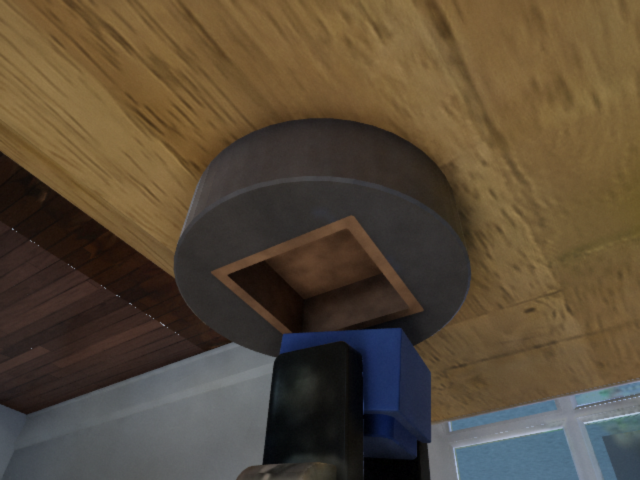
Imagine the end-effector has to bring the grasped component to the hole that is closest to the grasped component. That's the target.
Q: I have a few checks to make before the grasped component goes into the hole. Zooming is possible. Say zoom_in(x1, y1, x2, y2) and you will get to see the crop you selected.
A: zoom_in(170, 110, 540, 480)
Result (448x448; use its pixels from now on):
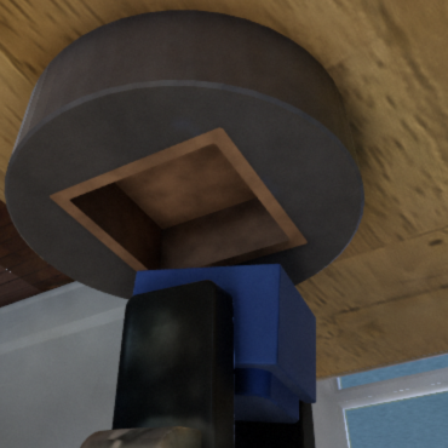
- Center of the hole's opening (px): [182, 220]
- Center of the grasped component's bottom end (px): [230, 294]
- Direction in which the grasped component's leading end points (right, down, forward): [0.12, -0.83, 0.54]
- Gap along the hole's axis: 5 mm
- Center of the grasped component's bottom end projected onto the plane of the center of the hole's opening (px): [229, 275]
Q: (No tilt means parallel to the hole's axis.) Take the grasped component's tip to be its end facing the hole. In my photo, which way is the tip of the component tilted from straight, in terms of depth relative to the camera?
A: Toward the camera
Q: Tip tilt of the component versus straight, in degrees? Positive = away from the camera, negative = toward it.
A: -11°
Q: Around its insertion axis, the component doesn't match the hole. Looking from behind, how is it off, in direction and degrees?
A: Clockwise by 9°
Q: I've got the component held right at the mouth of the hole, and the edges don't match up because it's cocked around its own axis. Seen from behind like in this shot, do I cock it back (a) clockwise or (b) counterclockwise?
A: b
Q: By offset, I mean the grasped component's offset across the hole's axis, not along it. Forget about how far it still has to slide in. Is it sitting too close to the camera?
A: No
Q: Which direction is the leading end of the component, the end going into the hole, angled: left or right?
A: right
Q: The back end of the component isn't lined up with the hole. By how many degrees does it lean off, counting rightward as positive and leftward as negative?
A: -5°
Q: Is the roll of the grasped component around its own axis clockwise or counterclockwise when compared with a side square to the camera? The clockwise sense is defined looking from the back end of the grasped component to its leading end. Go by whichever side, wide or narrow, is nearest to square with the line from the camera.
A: Counterclockwise
